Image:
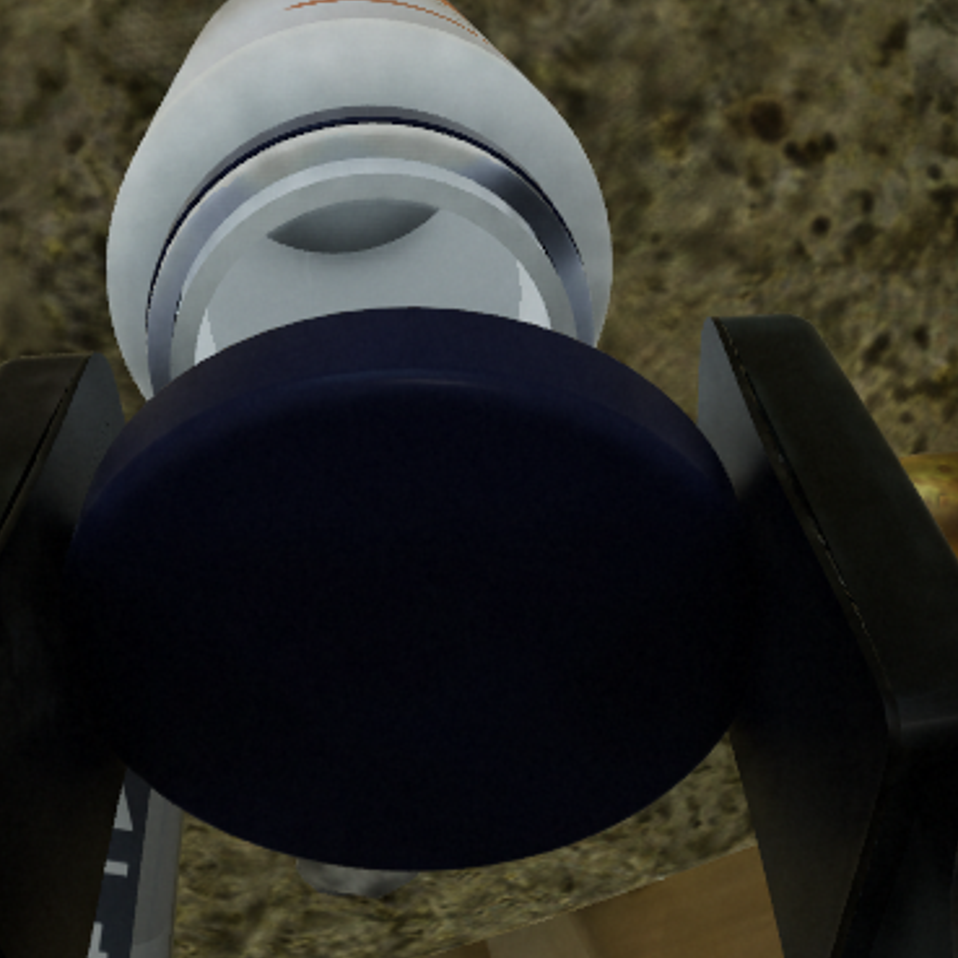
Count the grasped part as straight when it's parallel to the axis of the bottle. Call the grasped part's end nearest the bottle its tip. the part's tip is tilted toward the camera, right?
yes
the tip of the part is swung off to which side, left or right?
right
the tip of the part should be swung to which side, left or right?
left
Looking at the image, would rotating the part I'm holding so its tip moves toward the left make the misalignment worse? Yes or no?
No
